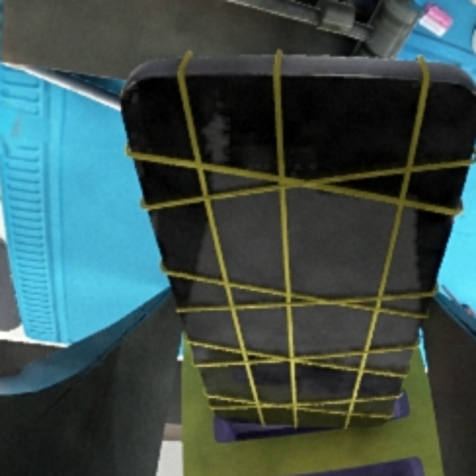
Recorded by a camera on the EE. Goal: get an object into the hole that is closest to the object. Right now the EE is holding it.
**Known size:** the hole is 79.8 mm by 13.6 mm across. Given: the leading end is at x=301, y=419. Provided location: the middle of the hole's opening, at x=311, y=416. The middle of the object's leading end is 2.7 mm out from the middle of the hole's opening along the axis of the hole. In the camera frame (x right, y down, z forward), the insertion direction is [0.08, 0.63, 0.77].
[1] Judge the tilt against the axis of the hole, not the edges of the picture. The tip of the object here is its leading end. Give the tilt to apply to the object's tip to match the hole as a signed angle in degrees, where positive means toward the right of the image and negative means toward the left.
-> +5°
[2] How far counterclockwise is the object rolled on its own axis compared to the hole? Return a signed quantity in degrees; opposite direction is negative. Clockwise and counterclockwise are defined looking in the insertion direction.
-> -9
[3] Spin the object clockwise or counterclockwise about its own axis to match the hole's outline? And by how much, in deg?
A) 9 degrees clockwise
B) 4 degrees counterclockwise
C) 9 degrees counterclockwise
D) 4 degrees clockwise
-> C
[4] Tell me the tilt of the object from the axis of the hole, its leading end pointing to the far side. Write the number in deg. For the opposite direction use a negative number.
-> -2
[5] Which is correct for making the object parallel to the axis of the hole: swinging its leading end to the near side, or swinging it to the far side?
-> far side
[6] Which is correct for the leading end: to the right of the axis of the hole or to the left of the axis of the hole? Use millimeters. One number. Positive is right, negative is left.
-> -4
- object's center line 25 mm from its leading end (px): x=301, y=394
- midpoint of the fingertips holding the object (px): x=301, y=283
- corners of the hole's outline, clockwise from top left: x=222, y=413, x=396, y=389, x=402, y=417, x=223, y=441
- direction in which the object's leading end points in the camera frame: [0.01, 0.68, 0.73]
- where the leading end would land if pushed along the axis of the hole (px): x=302, y=421
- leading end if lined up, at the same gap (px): x=310, y=414
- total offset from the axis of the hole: 4 mm
